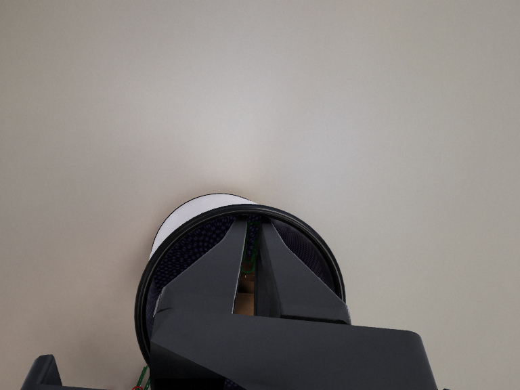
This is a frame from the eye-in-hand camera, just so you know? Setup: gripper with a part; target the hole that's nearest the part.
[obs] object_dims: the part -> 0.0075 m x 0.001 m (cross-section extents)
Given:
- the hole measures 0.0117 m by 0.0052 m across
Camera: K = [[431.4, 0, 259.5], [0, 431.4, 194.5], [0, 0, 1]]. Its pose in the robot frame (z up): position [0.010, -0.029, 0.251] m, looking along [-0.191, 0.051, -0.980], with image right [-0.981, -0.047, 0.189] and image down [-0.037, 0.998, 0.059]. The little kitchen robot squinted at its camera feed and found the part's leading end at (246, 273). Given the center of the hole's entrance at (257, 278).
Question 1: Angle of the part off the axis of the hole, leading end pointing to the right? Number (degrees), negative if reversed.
-1
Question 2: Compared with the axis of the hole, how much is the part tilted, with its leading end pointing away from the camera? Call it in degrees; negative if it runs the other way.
1
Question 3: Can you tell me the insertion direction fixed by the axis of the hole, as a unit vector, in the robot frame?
[-0.01, 0.94, -0.35]
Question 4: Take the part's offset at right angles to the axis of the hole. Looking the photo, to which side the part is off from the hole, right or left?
Left
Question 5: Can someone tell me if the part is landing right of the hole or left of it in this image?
It's landing left of it.
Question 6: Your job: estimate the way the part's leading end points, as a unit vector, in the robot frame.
[0.01, 0.93, -0.36]
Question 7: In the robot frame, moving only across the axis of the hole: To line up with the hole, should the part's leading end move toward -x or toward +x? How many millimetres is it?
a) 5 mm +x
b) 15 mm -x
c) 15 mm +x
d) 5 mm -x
d
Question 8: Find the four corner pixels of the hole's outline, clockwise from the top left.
(244, 274), (269, 276), (270, 282), (244, 280)
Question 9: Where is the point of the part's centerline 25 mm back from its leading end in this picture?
(252, 225)
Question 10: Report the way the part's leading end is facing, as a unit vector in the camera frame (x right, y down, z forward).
[-0.12, 0.91, 0.40]
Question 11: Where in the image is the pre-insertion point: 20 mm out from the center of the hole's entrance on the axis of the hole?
(261, 241)
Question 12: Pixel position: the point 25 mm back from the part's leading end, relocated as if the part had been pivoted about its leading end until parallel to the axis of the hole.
(251, 225)
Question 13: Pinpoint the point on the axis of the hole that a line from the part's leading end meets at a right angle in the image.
(257, 274)
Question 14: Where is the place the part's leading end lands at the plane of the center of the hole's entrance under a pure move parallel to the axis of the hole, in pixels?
(245, 277)
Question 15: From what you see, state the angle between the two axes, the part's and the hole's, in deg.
1°
